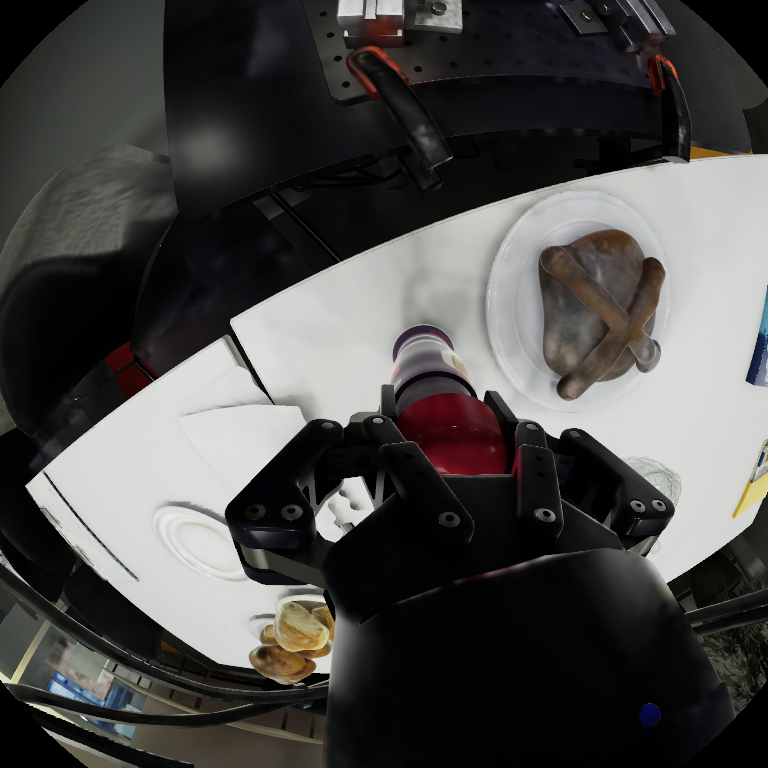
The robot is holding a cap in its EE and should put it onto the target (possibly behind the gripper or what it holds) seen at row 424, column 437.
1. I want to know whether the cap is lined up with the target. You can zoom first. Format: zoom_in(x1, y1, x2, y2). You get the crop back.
zoom_in(360, 380, 520, 540)
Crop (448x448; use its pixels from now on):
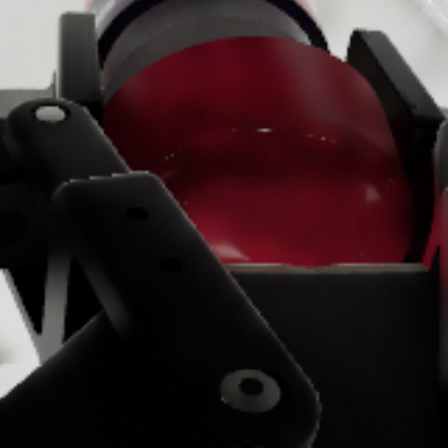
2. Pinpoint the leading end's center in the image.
(237, 163)
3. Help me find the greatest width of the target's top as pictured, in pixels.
236 px
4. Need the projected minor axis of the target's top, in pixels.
199 px
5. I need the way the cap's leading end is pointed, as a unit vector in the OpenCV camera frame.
[0.02, -0.53, 0.85]
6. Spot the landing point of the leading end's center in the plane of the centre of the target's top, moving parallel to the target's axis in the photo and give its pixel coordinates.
(228, 120)
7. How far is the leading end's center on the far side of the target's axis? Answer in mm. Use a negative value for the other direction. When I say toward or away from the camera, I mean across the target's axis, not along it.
-0.3
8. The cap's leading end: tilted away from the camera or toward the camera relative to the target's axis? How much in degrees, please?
toward, 8°
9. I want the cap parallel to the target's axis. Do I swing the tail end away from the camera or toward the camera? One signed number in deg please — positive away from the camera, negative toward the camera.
-8
